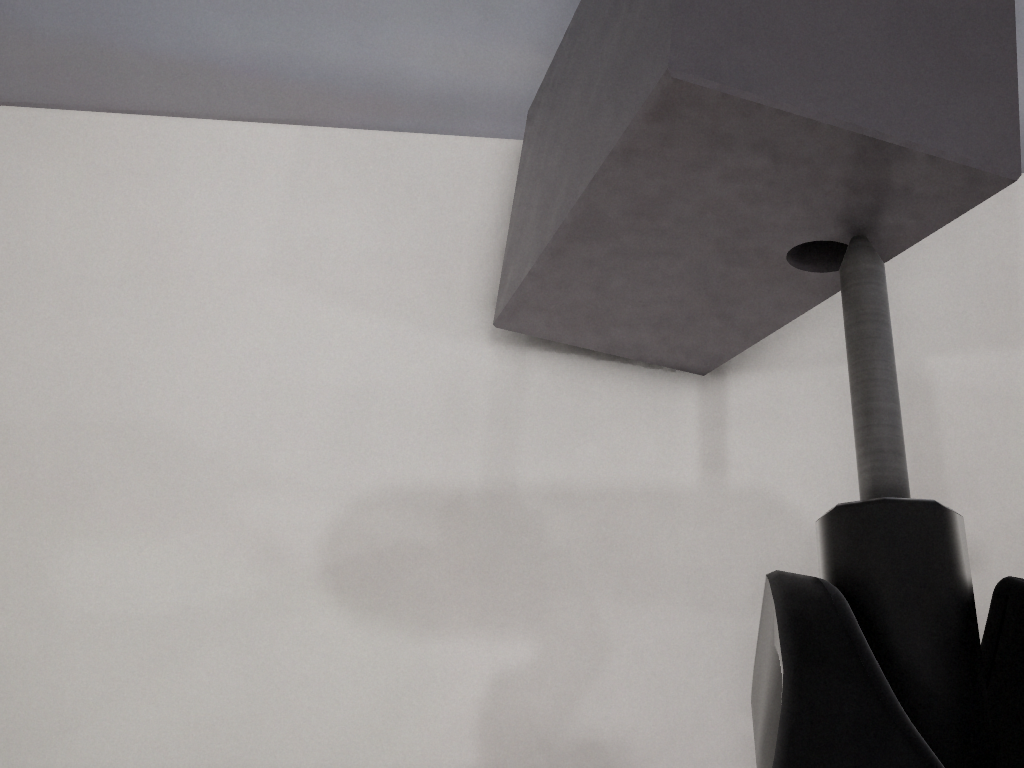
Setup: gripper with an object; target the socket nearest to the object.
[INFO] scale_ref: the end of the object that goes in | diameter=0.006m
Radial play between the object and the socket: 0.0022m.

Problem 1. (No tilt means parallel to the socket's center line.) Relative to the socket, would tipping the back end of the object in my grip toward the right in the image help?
No

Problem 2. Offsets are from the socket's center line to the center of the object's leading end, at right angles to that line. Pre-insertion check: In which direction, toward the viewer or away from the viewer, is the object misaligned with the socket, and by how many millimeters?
Toward the viewer, 7 mm

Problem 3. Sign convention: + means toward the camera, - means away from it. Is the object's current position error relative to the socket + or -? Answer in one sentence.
The error is +.

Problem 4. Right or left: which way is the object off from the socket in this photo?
It's off to the right.
